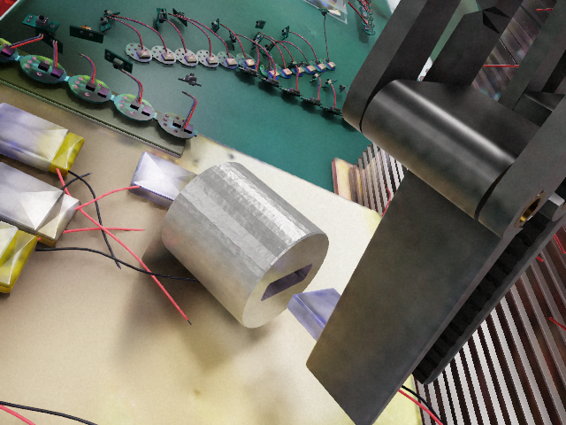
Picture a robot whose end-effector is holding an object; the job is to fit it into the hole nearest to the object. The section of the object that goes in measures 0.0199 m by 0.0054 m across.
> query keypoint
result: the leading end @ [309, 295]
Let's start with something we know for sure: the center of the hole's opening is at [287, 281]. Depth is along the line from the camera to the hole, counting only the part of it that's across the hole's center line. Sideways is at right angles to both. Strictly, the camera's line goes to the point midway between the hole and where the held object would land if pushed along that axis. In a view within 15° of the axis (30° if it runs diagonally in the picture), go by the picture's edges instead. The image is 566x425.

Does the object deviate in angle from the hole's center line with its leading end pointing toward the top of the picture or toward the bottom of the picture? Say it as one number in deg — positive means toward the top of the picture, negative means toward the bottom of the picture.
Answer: 4
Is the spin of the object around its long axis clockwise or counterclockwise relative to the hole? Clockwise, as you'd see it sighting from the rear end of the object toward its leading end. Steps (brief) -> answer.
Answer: Across its leading end, its midline runs from [305, 302] to [314, 288]
Matched to the hole, that would run from [306, 302] to [312, 289]
So it's rolled about 11° clockwise
So: clockwise
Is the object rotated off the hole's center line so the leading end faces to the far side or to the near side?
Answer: far side
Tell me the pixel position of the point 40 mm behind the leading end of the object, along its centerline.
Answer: [410, 403]
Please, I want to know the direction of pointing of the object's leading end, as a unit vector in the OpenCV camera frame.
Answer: [-0.61, -0.60, 0.51]
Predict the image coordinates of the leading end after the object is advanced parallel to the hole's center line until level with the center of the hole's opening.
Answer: [289, 277]
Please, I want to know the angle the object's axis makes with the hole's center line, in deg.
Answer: 7 degrees
